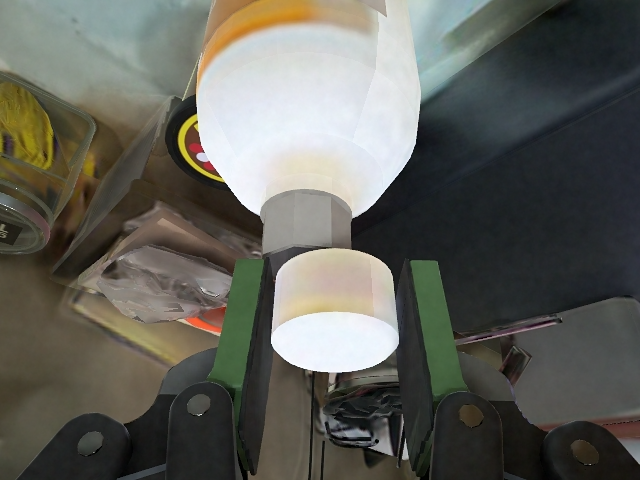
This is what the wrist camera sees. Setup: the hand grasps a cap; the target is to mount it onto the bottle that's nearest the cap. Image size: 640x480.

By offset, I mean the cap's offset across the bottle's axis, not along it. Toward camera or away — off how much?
1.9 mm toward the camera.

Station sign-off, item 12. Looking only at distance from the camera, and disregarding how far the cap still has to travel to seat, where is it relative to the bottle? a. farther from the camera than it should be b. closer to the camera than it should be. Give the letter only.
b

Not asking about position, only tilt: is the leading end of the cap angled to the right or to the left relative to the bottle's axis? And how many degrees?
left, 0.2°

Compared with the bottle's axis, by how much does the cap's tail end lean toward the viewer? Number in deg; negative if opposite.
6.3

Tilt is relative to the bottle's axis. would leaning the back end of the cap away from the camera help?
yes
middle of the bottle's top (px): (304, 267)
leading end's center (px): (334, 283)
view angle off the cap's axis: 57.4°
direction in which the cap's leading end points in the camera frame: [0.01, -0.79, 0.61]
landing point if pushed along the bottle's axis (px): (334, 265)
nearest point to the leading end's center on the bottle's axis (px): (304, 285)
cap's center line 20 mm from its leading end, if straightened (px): (334, 352)
